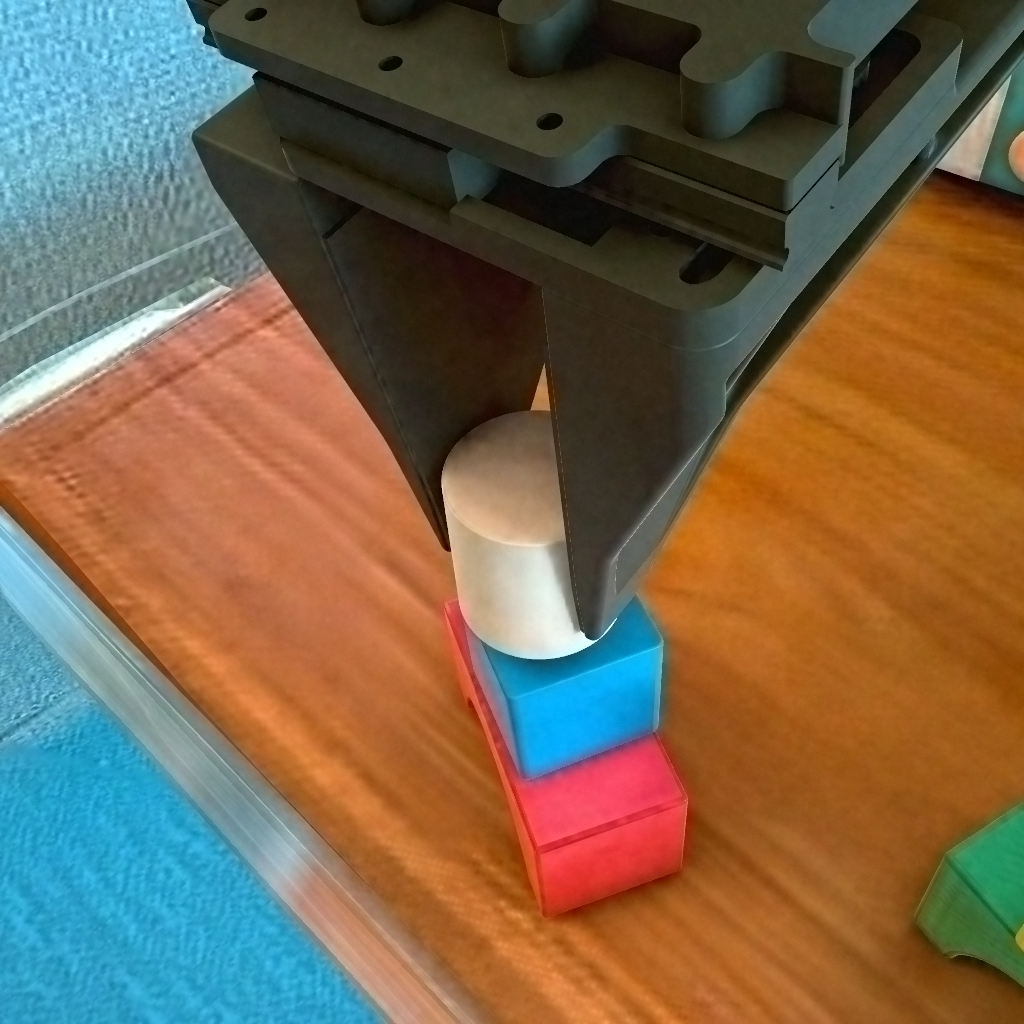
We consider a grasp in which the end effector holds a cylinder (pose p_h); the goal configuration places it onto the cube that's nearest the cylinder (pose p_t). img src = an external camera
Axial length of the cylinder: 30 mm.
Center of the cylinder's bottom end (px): [541, 591]
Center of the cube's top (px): [556, 610]
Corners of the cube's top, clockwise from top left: [452, 578], [600, 528], [666, 643], [507, 702]
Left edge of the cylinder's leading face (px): [458, 597]
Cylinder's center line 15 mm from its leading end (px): [537, 535]
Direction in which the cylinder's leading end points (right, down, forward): [0.06, 0.66, 0.75]
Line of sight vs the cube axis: 36 degrees
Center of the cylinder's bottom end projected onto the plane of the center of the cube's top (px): [543, 620]
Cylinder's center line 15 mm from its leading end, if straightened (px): [536, 535]
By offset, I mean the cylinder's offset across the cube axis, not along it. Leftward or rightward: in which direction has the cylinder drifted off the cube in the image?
Leftward
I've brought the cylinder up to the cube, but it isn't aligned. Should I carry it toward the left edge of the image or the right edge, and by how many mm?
The right edge, 2 mm
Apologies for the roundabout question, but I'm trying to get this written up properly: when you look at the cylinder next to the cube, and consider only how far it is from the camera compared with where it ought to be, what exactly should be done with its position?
Move it farther from the camera
